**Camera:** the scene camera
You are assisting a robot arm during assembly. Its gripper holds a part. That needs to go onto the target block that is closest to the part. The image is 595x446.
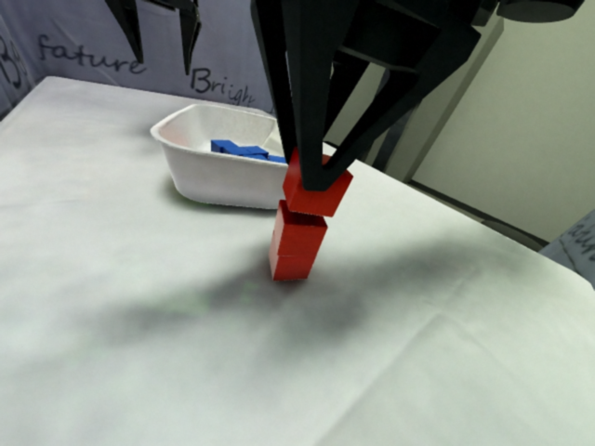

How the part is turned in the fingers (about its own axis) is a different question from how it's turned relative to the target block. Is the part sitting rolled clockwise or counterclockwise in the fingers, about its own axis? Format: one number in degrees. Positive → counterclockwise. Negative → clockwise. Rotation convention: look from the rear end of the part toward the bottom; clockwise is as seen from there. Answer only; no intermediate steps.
-8
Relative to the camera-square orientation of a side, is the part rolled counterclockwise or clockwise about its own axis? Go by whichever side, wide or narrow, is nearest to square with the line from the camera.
counterclockwise
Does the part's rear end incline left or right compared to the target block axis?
right
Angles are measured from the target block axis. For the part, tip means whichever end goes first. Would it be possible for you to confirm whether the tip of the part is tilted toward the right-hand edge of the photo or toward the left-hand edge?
It is tilted toward the left-hand edge.
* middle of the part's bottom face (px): (306, 201)
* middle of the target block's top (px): (302, 212)
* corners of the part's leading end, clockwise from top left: (281, 187), (319, 194), (333, 218), (288, 211)
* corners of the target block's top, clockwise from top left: (279, 198), (317, 202), (329, 227), (284, 223)
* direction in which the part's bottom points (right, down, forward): [-0.31, 0.77, 0.56]
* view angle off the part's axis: 63 degrees
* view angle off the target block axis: 58 degrees
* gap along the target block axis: 9.0 mm
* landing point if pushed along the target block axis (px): (303, 212)
